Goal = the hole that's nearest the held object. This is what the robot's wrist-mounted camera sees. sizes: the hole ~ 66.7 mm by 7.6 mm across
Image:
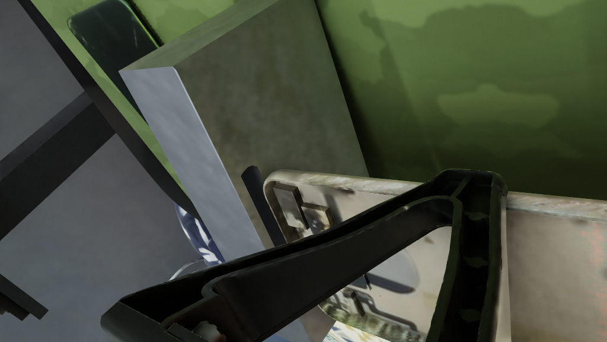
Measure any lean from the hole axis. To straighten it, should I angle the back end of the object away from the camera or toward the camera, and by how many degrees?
Away from the camera, 4 degrees

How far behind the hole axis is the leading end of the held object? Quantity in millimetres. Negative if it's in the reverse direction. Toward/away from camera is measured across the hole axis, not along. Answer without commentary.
2.3

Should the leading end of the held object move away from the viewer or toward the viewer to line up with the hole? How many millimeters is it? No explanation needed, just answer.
2.3 mm toward

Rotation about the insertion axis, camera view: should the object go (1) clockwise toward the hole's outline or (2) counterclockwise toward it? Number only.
2

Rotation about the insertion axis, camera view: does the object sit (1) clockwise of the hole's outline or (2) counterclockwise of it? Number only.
1

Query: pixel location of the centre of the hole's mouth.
[282, 242]

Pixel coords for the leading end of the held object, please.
[294, 245]

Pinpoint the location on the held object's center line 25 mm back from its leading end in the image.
[349, 259]

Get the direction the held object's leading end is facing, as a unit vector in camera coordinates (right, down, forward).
[-0.71, -0.07, 0.70]

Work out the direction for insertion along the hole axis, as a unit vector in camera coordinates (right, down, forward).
[-0.76, -0.09, 0.64]

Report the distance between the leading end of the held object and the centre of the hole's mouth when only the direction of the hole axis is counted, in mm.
3.9

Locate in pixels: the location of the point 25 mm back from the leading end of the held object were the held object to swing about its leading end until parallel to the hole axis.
[352, 260]
